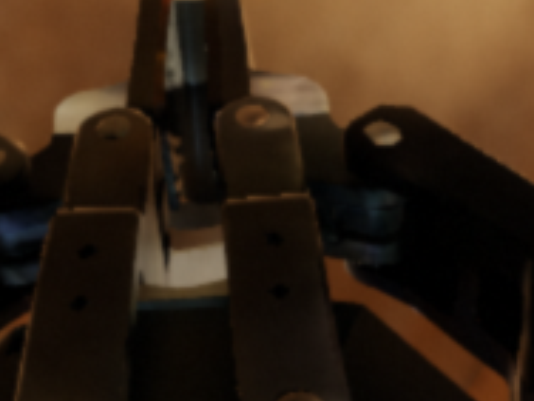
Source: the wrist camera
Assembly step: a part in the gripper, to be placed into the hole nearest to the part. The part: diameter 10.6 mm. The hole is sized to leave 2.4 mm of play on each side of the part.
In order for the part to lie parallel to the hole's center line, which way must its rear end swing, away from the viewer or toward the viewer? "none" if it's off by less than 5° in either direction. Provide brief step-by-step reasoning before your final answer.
If it were straight, the part would be seen about 69° from end-on
It's seen about 62° from end-on
Its rear end leans 69 - 62 = 7° toward the viewer, so its leading end points away from the viewer
Final answer: Away

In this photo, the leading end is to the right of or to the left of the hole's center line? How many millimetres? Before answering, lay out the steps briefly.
Leading end at (208, 195), hole at (196, 214)
Gap along the axis ≈ 3.0 mm
Pushed straight in, it lands at (209, 209)
Its miss has a component of 13.5 px to the right
Scale that way ≈ 5.0 px/mm
Offset = 13.5 / 5.0 = 2.7 mm
Final answer: Right, 2.7 mm

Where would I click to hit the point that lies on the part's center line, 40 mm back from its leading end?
(192, 5)

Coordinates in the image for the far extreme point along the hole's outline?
(195, 200)

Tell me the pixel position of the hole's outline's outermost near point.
(197, 229)

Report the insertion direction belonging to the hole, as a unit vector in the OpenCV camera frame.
[0.06, 0.98, 0.19]

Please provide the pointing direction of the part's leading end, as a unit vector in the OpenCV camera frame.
[0.05, 0.96, 0.29]

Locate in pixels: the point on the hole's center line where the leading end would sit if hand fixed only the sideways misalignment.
(195, 200)
